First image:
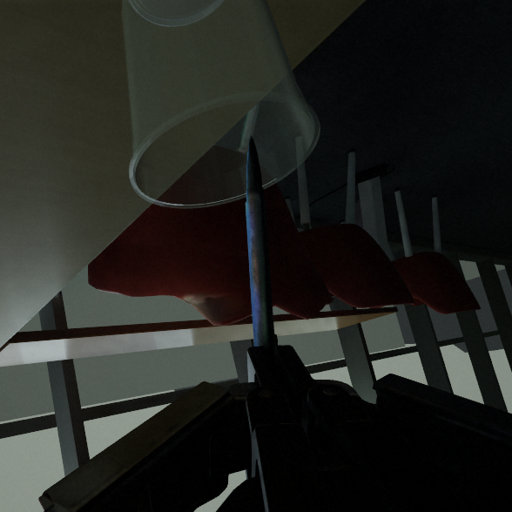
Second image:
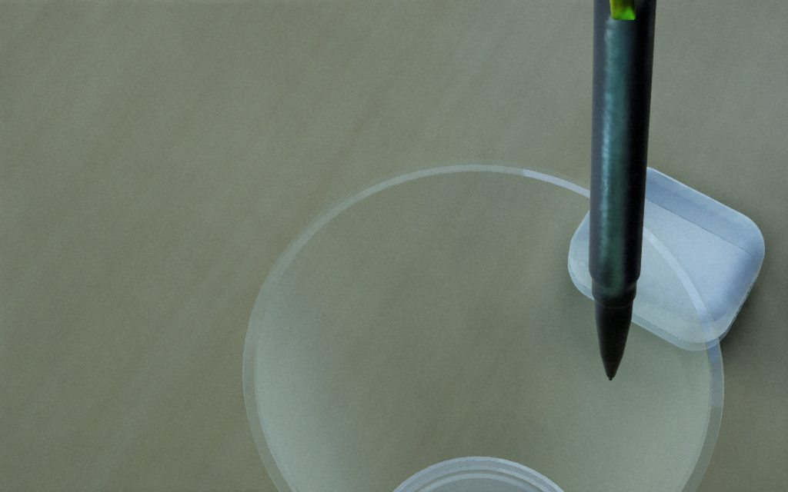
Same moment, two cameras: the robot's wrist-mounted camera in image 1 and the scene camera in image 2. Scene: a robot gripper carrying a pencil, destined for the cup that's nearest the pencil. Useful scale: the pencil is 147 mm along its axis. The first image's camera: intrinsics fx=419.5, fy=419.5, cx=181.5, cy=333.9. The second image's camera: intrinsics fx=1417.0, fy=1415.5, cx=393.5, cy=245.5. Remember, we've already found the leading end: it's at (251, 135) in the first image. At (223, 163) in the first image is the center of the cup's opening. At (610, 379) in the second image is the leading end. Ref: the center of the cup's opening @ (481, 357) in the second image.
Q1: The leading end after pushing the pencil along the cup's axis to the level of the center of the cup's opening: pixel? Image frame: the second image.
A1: (609, 385)

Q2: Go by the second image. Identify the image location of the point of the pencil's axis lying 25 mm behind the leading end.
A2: (612, 293)

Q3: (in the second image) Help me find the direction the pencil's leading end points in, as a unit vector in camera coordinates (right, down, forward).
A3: [0.10, 0.67, 0.73]

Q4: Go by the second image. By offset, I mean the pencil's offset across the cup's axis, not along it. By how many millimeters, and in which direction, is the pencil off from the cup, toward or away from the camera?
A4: 2.5 mm toward the camera

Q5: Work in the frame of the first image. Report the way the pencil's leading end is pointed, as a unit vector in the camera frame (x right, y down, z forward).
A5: [-0.04, -0.99, 0.11]

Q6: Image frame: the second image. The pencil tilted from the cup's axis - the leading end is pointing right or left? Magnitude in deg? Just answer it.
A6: 5° right

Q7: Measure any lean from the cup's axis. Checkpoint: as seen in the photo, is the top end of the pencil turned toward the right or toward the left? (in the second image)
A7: left

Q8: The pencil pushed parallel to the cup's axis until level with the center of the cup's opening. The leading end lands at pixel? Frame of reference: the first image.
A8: (249, 131)

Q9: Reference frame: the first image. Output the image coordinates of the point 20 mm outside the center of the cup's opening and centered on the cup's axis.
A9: (232, 200)

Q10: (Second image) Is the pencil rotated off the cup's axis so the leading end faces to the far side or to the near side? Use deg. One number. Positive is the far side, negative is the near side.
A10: -8

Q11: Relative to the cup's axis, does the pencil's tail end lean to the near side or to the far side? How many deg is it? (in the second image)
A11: 8° to the far side

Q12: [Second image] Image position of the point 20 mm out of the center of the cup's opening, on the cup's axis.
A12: (482, 304)

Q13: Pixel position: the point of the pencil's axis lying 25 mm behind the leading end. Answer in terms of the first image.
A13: (254, 189)

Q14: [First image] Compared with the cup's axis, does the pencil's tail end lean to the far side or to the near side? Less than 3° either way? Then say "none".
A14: none

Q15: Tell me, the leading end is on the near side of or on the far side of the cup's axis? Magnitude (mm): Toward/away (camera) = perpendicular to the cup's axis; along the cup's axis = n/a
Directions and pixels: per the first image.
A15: 19.5 mm to the near side

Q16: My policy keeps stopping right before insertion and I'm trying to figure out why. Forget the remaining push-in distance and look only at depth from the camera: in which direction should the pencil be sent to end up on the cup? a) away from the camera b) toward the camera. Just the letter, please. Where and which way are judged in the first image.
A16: a
